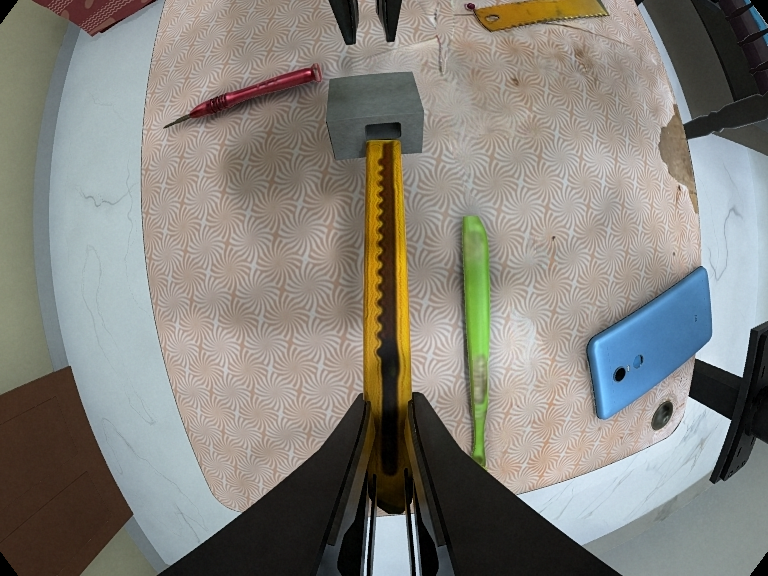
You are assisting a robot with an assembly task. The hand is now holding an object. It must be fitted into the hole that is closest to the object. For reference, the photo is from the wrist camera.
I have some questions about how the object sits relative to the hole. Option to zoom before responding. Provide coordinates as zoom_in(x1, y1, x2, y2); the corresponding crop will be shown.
zoom_in(310, 60, 490, 240)
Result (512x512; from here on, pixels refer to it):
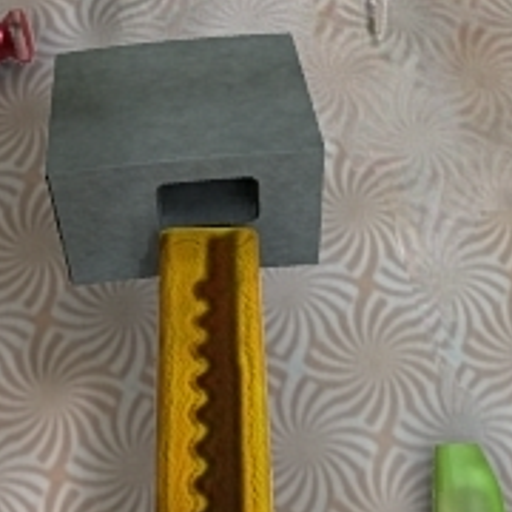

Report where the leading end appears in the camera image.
[208, 242]

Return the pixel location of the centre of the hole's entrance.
[208, 202]

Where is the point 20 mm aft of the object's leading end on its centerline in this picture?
[210, 347]

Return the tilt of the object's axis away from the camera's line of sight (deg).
45°

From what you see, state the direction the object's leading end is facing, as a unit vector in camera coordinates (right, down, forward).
[-0.01, -0.94, 0.34]

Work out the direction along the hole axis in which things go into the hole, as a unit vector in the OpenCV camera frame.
[-0.07, -0.92, 0.39]

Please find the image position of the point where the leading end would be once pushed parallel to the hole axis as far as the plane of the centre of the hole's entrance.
[207, 230]

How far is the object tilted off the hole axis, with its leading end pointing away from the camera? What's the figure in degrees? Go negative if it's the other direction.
-3

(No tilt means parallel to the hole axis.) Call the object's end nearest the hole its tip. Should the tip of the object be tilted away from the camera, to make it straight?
Yes

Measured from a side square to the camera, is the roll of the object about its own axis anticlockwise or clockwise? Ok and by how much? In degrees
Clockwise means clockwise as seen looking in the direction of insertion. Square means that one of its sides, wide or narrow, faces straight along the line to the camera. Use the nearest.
0°

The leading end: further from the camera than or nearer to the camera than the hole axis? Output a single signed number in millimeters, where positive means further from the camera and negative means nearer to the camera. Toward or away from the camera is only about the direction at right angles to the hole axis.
5.3

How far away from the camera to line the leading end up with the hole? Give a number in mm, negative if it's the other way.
-5.3

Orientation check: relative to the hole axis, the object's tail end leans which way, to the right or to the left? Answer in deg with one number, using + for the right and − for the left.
-4

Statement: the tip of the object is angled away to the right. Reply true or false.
true
